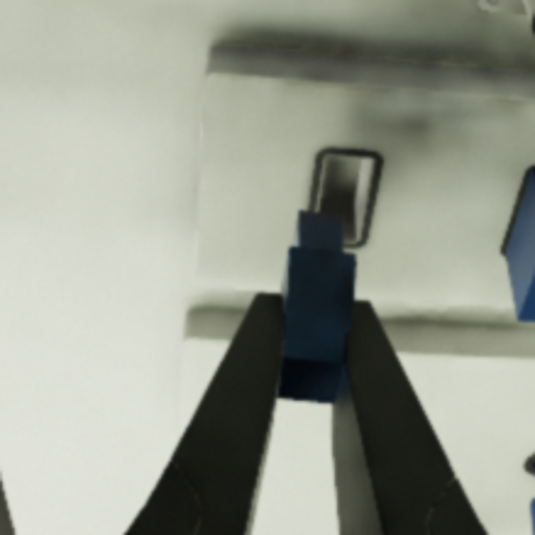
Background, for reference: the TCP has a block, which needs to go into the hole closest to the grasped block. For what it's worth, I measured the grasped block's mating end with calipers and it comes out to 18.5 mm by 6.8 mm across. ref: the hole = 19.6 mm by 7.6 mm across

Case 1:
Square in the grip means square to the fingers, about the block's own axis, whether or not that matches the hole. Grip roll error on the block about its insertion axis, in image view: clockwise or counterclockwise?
clockwise

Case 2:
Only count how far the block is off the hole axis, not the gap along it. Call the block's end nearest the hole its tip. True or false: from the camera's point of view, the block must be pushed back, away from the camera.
True

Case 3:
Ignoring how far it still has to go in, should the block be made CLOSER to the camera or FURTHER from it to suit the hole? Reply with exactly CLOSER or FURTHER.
FURTHER

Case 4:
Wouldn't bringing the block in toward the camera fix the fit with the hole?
No

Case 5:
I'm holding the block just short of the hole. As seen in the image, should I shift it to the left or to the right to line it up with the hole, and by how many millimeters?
To the right, 5.2 mm

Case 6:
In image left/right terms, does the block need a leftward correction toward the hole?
No

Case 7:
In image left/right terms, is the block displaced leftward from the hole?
Yes

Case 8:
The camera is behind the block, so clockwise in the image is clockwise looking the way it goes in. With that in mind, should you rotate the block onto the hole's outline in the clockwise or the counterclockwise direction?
Rotate it in the counterclockwise direction.

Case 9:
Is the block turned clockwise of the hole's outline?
Yes.

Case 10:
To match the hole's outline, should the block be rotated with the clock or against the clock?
against
